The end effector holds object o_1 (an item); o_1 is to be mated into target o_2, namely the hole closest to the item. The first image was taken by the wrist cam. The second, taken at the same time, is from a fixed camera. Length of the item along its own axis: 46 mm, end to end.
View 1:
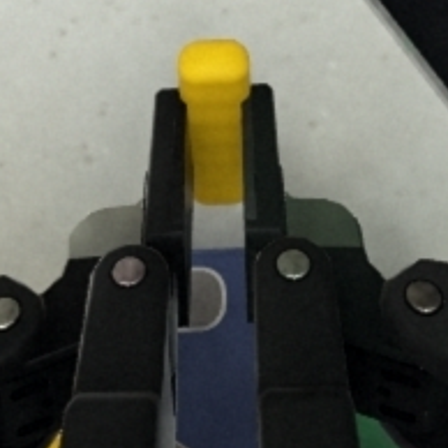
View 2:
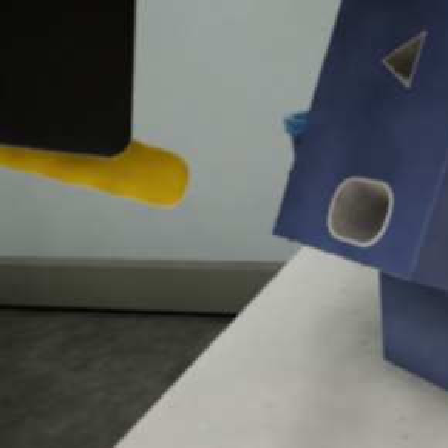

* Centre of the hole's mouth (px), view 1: x=185, y=298
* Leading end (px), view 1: x=220, y=191
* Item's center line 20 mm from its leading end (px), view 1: x=217, y=135
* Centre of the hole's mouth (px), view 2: x=358, y=210
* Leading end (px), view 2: x=179, y=184
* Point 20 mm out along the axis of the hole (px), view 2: x=285, y=181
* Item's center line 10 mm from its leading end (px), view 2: x=120, y=166
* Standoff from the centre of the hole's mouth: 34.8 mm
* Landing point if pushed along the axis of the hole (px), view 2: x=323, y=232
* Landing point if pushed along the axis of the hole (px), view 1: x=224, y=269
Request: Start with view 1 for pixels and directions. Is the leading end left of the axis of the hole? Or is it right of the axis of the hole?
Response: Right
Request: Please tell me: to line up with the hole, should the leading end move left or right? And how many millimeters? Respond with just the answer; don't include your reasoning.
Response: 9.6 mm left
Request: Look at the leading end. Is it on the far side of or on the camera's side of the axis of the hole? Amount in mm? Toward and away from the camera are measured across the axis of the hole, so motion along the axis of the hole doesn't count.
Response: 5.8 mm to the far side
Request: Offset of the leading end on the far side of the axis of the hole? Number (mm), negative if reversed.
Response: 5.8
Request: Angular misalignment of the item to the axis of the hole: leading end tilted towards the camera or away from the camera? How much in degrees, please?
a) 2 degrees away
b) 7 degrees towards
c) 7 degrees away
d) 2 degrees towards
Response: d
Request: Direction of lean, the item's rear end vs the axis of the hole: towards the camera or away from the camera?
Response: Away
